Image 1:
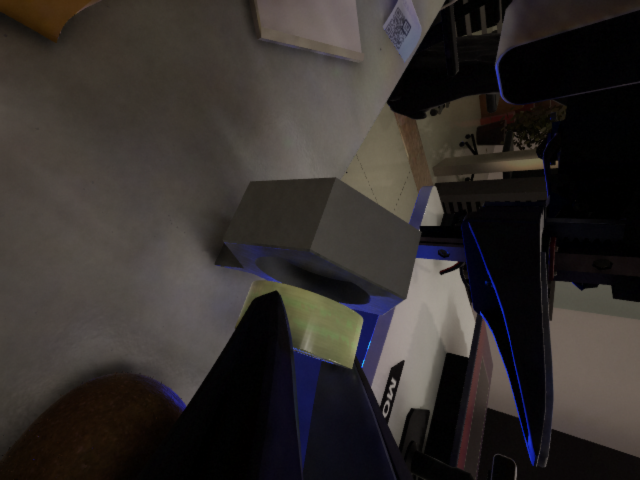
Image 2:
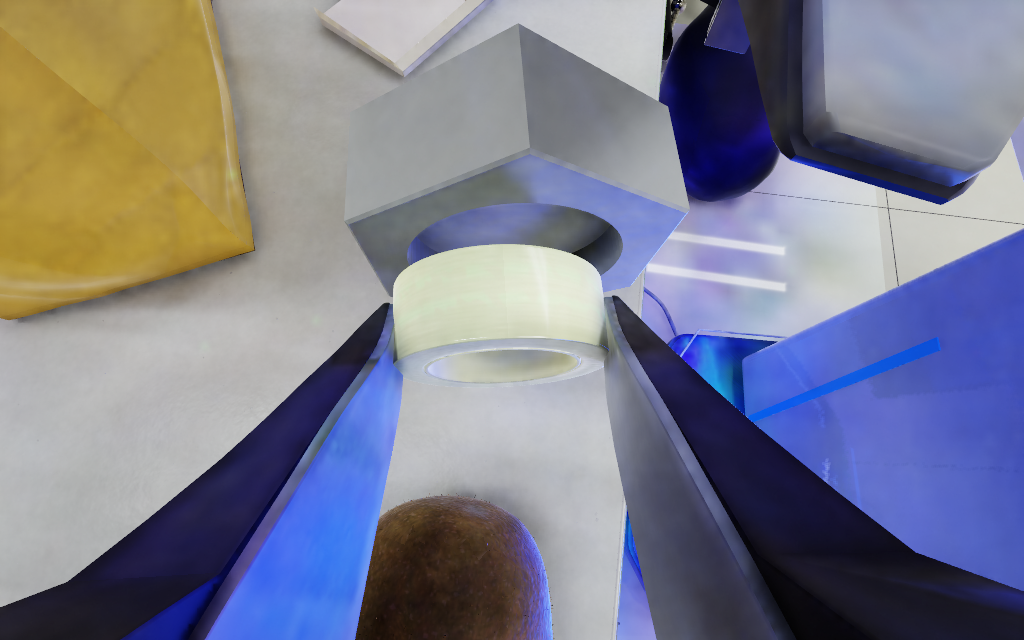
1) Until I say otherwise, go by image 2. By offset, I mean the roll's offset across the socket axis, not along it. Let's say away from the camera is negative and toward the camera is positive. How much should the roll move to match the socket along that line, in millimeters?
-5 mm
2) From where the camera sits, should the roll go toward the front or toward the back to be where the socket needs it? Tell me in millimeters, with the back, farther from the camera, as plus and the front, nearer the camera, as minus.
+5 mm
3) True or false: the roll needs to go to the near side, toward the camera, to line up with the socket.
False
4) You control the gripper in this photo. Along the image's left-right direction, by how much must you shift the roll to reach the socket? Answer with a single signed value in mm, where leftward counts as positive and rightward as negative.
-4 mm
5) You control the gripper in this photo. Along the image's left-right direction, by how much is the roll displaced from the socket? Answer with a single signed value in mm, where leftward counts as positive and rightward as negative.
+4 mm
